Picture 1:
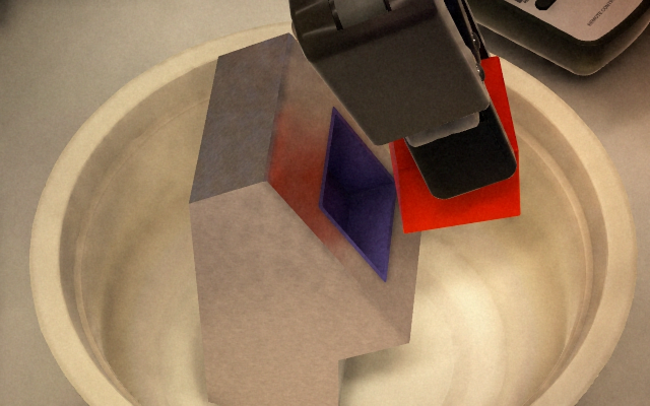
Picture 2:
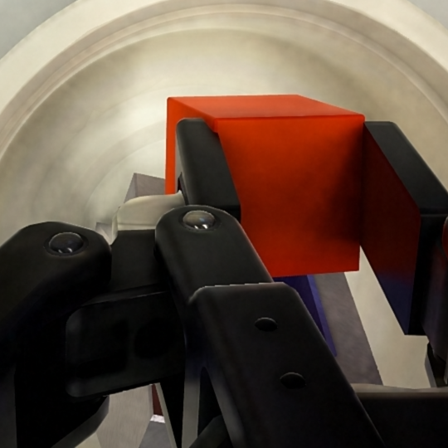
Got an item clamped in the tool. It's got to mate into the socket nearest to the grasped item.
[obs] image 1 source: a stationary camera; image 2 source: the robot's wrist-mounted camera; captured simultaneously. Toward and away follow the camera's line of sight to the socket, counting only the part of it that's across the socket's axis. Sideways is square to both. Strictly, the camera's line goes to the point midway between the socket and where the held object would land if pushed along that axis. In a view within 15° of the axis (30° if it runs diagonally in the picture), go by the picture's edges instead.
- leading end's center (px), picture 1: (392, 154)
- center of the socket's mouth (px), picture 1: (359, 194)
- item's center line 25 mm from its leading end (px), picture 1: (491, 140)
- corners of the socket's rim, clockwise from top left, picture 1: (335, 113), (394, 184), (383, 275), (321, 205)
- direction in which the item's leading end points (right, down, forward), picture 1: [-0.99, 0.14, 0.00]
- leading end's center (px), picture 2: (255, 254)
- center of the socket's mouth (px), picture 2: (245, 282)
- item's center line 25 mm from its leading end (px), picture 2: (257, 127)
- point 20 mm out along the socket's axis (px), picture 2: (278, 208)
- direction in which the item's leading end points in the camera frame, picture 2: [0.00, 1.00, 0.06]
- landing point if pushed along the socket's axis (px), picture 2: (234, 302)
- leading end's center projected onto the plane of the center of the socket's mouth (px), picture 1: (347, 168)
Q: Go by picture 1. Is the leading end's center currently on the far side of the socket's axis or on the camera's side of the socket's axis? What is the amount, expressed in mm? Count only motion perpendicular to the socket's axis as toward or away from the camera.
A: camera's side, 2.4 mm
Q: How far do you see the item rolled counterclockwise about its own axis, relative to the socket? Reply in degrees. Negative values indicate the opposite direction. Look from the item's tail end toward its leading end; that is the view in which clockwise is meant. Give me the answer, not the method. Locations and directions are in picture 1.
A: 9
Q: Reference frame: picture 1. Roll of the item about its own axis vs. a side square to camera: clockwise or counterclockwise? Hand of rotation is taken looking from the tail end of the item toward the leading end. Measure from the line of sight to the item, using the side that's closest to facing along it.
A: clockwise
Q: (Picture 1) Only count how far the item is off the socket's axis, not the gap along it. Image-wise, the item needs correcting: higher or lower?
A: Lower
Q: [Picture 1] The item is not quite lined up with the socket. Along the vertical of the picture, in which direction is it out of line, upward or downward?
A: Upward
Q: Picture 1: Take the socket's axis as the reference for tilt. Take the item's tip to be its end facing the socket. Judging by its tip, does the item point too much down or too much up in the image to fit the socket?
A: up
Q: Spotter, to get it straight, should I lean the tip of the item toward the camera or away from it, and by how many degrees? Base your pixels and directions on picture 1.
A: Away from the camera, 27°
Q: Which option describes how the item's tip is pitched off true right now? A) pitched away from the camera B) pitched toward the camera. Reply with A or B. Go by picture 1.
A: B
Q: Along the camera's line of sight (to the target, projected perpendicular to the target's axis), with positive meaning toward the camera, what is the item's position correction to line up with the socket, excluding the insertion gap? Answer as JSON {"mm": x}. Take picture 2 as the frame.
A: {"mm": -7.7}
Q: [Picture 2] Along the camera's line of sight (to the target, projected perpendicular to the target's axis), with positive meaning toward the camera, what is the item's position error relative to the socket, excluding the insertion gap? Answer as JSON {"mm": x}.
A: {"mm": 7.7}
